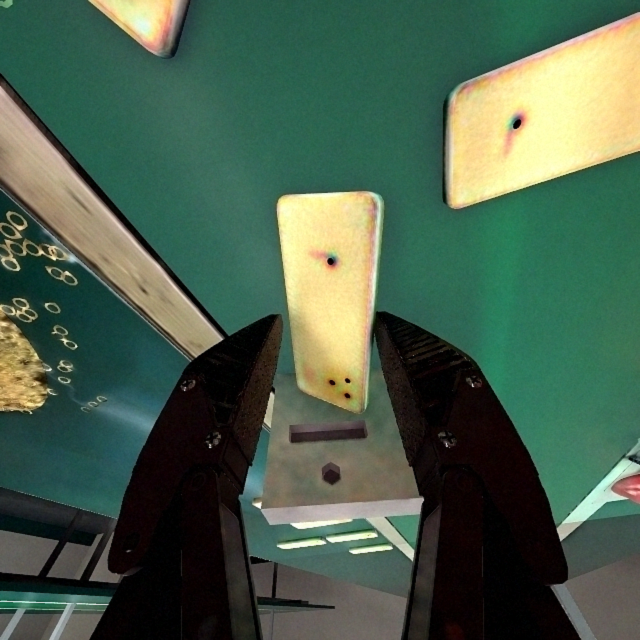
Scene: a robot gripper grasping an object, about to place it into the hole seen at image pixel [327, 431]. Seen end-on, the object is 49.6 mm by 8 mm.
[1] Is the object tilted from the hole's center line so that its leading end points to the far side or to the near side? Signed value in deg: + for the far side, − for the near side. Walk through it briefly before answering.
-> If it were straight, the object would be seen about 34° from end-on
It's seen about 43° from end-on
Its rear end leans 43 - 34 = 9° to the far side, so its leading end points to the near side
Answer: -9

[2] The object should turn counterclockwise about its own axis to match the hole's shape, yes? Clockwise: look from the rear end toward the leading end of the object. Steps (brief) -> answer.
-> Across its leading end, its midline runs from [302, 387] to [362, 411]
Matched to the hole, that would run from [297, 401] to [364, 396]
So it's rolled about 32° clockwise
Answer: Yes

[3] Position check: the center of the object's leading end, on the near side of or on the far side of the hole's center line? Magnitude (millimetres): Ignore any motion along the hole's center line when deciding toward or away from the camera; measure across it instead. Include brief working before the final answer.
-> Leading end at [330, 399], hole at [327, 431]
Gap along the axis ≈ 23.6 mm
Pushed straight in, it lands at [331, 417]
Its miss has a component of 13.4 px to the far side
Scale that way ≈ 1.34 px/mm
Offset = 13.4 / 1.34 = 10.0 mm
Answer: 10.0 mm to the far side

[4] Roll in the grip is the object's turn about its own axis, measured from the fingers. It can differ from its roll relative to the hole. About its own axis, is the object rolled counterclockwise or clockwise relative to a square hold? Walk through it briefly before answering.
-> Across its leading end, its midline runs from [302, 387] to [362, 411]
Square in the fingers, that would run from [297, 399] to [364, 398]
So it's rolled about 28° clockwise
Answer: Clockwise
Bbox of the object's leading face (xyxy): [299, 384, 365, 416]
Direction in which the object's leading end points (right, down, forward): [0.04, 0.88, 0.48]
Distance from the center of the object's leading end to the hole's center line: 10.3 mm
